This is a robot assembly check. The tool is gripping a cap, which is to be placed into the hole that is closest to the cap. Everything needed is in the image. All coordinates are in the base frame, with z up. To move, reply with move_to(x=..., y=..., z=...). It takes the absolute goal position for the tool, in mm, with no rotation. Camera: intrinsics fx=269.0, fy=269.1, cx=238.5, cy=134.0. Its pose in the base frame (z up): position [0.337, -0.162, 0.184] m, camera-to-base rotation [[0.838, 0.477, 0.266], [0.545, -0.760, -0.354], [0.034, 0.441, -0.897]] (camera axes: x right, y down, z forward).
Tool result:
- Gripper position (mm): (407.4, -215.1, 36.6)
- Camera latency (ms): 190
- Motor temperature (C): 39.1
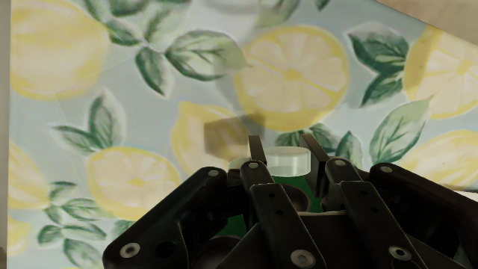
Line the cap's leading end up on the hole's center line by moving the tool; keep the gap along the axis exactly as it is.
move_to(x=407.5, y=-215.0, z=33.5)
